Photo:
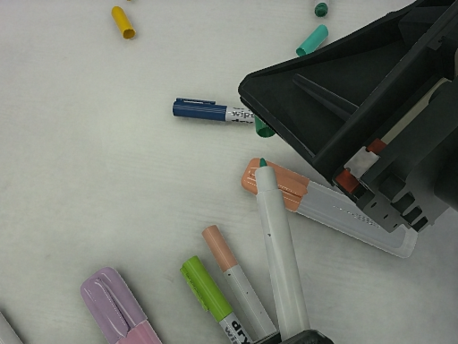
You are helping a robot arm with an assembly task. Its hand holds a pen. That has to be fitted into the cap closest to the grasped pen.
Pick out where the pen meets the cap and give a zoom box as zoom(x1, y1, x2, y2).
zoom(190, 80, 350, 240)
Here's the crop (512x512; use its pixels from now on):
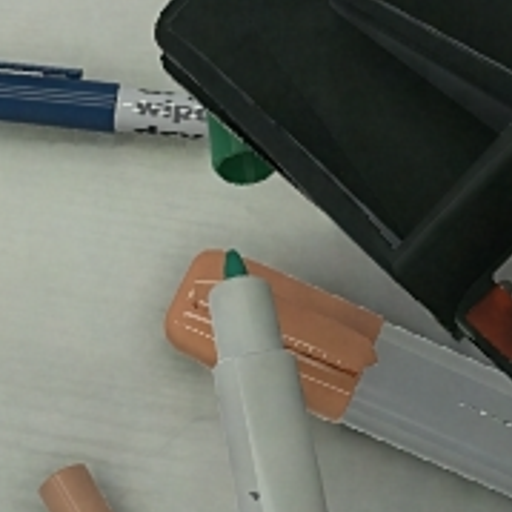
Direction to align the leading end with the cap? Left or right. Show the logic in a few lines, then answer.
Leading end at (231, 249), cap at (248, 167)
Gap along the axis ≈ 19.4 mm
Pushed straight in, it lands at (219, 139)
Its miss has a component of 25.5 px left
Scale that way ≈ 6.24 px/mm
Offset = 25.5 / 6.24 = 4.1 mm
Answer: Right
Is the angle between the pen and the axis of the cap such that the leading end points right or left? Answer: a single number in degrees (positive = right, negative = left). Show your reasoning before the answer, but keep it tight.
Leading end at (231, 249)
30 mm back along its center line: (268, 444)
If it were straight, that would be at (252, 444)
The difference has a component of 15.7 px right
At about 7.25 px/mm, that's 15.7 / 7.25 = 2.2 mm
Its back end leans asin(2.2 / 30) = 4° that way, so its leading end points left
Answer: -4
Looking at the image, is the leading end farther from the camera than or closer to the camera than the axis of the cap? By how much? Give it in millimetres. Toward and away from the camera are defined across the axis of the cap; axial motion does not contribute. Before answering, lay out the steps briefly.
Leading end at (231, 249), cap at (248, 167)
Gap along the axis ≈ 19.4 mm
Pushed straight in, it lands at (219, 139)
Its miss has a component of 31.4 px closer to the camera
Scale that way ≈ 3.2 px/mm
Offset = 31.4 / 3.2 = 9.8 mm
Answer: 9.8 mm closer
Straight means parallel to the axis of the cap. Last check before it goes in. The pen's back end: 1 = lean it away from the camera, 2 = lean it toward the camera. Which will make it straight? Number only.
2
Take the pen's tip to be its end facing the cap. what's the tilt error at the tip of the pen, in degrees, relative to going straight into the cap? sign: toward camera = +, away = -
+2°
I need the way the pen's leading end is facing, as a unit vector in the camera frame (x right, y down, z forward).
[-0.14, -0.92, 0.37]
